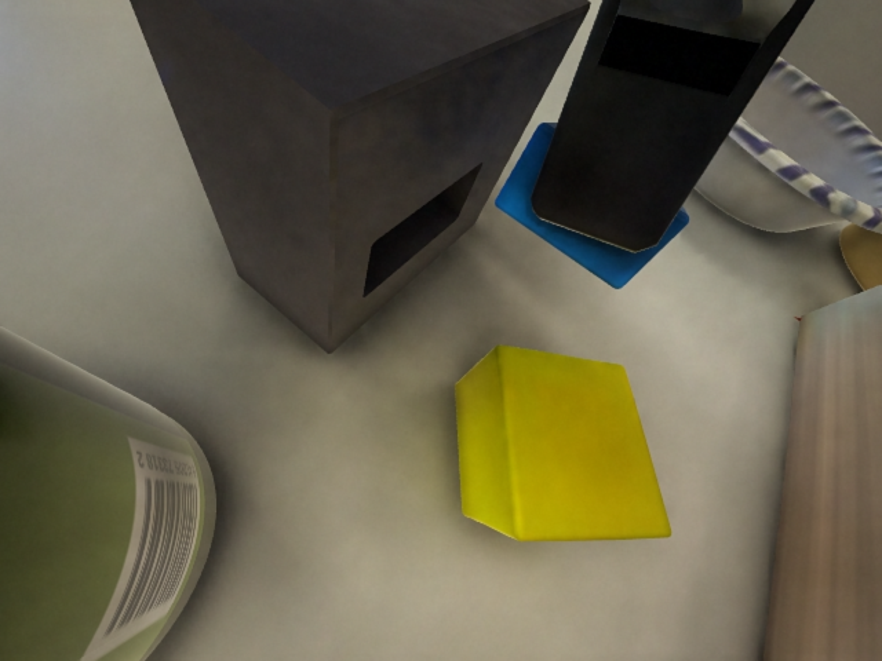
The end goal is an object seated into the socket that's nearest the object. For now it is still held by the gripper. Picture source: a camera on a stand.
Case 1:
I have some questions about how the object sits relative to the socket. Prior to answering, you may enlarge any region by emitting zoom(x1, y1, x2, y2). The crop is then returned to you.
zoom(200, 0, 690, 490)
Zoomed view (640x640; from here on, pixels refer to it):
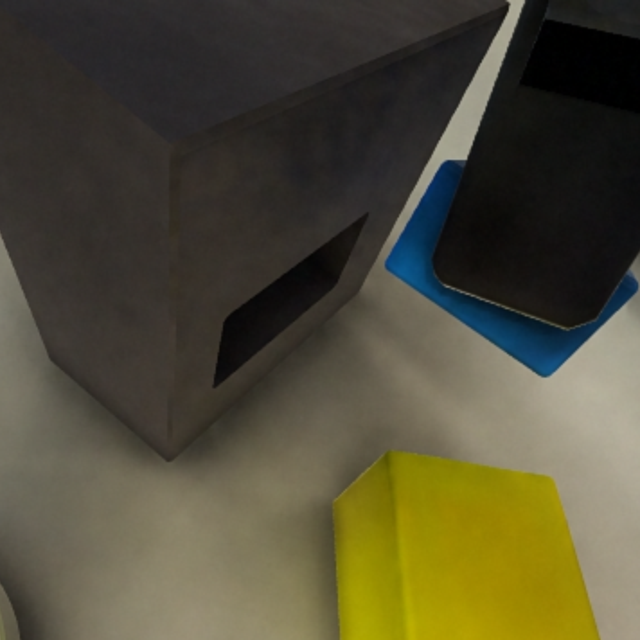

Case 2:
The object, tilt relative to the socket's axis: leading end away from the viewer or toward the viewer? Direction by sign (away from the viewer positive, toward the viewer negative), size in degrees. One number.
0.3

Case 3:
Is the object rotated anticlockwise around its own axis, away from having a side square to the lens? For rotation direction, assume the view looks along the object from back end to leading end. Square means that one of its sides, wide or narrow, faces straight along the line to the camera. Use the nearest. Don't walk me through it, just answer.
yes

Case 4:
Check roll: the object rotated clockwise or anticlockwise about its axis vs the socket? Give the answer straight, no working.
clockwise

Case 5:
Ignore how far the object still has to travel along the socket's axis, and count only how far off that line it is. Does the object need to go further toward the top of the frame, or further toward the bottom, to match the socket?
Further toward the bottom

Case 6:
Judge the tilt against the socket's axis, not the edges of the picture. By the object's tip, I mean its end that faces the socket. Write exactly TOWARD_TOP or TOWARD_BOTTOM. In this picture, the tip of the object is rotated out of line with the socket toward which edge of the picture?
TOWARD_BOTTOM
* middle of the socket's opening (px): [293, 298]
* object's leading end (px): [437, 206]
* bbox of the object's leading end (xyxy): [379, 156, 483, 268]
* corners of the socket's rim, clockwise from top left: [224, 318], [371, 208], [335, 286], [211, 391]
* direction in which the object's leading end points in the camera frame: [-0.80, -0.60, 0.09]
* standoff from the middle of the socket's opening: 9.4 mm
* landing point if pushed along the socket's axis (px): [394, 172]
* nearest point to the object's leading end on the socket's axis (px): [334, 332]
